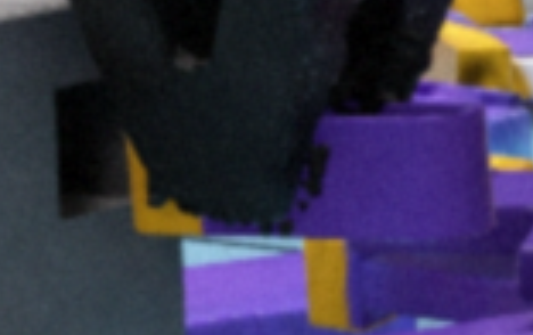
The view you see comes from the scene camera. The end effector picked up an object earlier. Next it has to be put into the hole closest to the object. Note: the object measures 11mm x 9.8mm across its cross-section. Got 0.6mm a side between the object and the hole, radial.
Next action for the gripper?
Tilt the object's rear end 4 degrees toward the bottom of the picture, pivoting on its leading end. Shift the object 1.3 mm toward the top of the picture and 2.7 mm toward the viewer. Then push it straight in.
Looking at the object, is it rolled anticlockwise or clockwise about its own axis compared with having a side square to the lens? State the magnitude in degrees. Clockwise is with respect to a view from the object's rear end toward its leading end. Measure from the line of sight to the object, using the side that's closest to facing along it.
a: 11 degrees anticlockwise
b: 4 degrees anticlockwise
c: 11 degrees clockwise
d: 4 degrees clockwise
a
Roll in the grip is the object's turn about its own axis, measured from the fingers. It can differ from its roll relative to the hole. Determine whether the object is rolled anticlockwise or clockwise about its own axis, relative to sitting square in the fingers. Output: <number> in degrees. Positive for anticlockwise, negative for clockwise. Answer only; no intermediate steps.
0
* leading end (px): (142, 165)
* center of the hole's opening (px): (97, 145)
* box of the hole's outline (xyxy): [54, 71, 140, 220]
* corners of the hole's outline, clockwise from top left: (54, 88), (135, 71), (140, 201), (59, 220)
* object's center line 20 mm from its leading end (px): (306, 169)
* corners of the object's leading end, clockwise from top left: (111, 112), (161, 100), (173, 217), (123, 230)
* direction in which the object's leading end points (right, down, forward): [-0.77, 0.01, 0.64]
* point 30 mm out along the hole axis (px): (346, 174)
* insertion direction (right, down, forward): [-0.78, -0.06, 0.63]
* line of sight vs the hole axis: 48 degrees
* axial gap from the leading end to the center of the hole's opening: 3.4 mm
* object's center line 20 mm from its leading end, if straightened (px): (307, 184)
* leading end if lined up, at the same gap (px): (124, 148)
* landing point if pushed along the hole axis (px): (115, 162)
